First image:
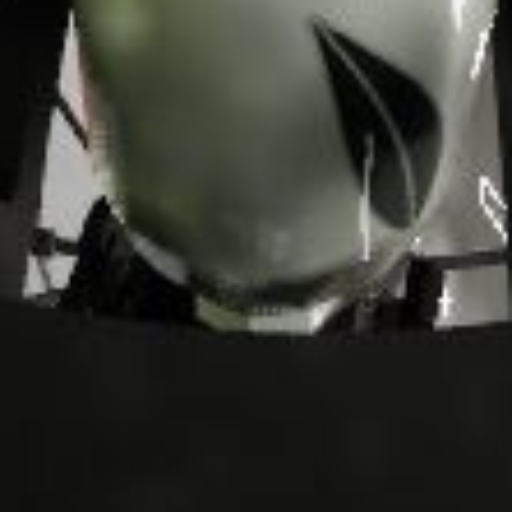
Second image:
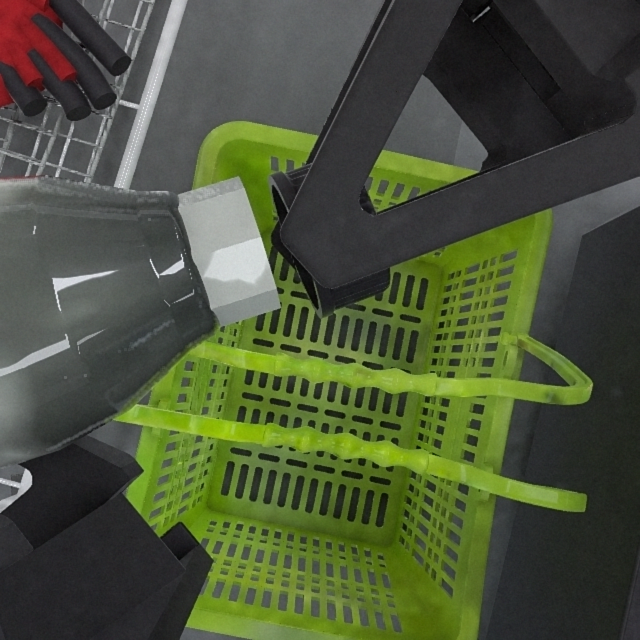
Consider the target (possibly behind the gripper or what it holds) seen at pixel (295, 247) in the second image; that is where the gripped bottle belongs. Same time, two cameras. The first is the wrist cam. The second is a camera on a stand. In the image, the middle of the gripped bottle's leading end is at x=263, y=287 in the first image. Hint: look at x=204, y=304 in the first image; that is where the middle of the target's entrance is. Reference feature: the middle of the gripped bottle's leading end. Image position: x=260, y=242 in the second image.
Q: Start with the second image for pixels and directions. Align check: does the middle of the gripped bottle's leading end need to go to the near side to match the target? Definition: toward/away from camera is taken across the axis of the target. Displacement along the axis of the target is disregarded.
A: No

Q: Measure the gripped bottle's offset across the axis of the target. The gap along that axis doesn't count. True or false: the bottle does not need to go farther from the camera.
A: False

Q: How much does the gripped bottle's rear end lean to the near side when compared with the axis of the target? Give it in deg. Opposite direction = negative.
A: -0.6

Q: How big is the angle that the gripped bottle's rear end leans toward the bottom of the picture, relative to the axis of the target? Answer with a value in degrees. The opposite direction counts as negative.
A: -3.1

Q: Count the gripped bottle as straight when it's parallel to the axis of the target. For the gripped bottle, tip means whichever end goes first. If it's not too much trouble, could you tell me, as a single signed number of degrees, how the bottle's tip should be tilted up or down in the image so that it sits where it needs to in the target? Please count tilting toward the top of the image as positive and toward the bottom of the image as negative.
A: +3.1°
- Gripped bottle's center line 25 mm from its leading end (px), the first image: x=268, y=218
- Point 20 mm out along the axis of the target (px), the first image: x=202, y=259
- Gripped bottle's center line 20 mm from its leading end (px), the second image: x=162, y=272
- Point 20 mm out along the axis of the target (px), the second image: x=207, y=280
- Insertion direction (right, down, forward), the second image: [0.93, -0.35, 0.08]
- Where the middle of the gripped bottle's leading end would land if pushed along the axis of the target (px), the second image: x=293, y=230
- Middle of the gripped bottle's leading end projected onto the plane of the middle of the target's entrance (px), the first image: x=262, y=302

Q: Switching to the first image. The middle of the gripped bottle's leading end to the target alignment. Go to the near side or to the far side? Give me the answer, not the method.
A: Near side

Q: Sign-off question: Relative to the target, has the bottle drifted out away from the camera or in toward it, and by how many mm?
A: Out away from the camera, 0.9 mm

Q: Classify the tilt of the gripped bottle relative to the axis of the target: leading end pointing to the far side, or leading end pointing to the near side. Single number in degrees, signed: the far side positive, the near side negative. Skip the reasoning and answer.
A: -3.1

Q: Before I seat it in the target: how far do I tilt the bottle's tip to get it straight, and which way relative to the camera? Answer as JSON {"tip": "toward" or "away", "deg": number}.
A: {"tip": "away", "deg": 3.1}
